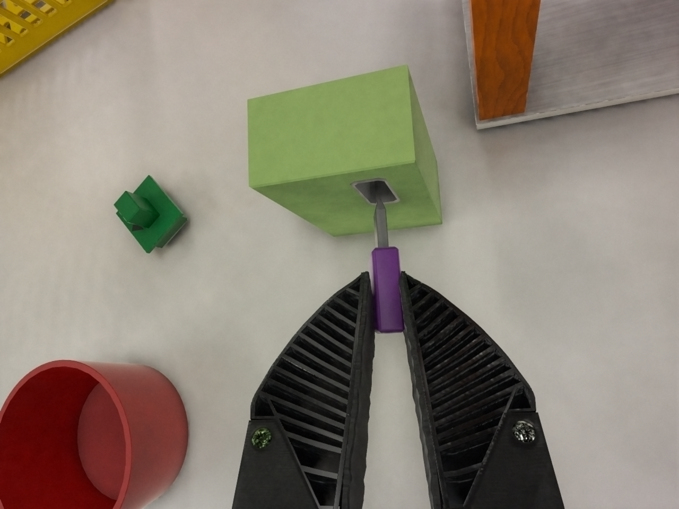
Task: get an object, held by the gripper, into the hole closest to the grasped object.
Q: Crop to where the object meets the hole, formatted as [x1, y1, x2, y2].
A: [240, 140, 470, 370]
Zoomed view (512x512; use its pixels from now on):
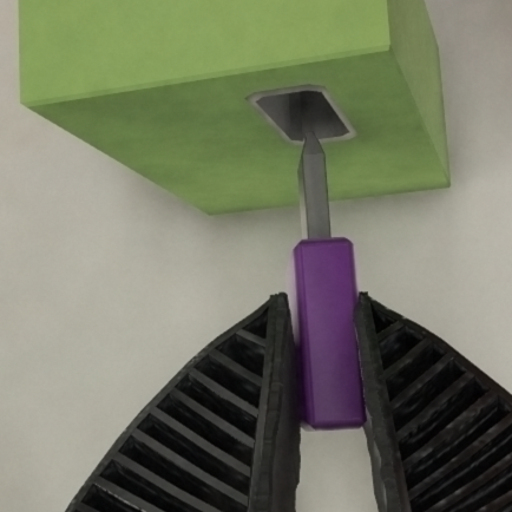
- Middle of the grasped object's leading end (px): [308, 137]
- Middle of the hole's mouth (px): [305, 117]
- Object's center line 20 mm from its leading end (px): [318, 264]
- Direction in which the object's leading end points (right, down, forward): [-0.06, -0.98, 0.17]
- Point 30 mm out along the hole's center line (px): [318, 315]
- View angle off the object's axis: 74°
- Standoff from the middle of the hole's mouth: 1.6 mm
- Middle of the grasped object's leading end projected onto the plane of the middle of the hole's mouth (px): [308, 128]
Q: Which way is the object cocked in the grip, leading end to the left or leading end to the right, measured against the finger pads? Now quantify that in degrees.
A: 1° left
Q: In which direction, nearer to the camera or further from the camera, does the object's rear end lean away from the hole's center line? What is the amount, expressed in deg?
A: 0°
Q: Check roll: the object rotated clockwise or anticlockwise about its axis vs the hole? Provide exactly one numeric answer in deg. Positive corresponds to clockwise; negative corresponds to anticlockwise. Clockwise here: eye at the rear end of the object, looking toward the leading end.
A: 17
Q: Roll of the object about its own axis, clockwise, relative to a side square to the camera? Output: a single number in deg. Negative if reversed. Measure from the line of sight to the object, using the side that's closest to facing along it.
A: 5
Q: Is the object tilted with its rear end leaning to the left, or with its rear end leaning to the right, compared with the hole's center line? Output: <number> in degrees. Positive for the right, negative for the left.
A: 0
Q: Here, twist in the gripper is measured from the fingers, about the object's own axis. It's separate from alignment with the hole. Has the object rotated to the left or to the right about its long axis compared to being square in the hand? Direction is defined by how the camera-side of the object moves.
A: Right
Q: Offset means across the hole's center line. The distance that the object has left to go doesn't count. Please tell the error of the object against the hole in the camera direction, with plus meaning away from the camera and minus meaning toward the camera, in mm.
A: +5.6 mm
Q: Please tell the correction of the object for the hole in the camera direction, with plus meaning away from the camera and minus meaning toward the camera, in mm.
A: -5.6 mm
